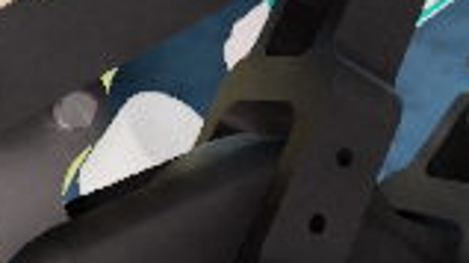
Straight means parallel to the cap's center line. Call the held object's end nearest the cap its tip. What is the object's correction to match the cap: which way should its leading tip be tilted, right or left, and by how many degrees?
Right, 12 degrees
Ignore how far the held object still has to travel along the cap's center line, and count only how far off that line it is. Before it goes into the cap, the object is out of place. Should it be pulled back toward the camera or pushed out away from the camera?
Pushed out
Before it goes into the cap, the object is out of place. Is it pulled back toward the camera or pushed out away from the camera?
Pulled back
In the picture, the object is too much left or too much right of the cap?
Too much right
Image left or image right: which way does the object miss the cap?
Image right
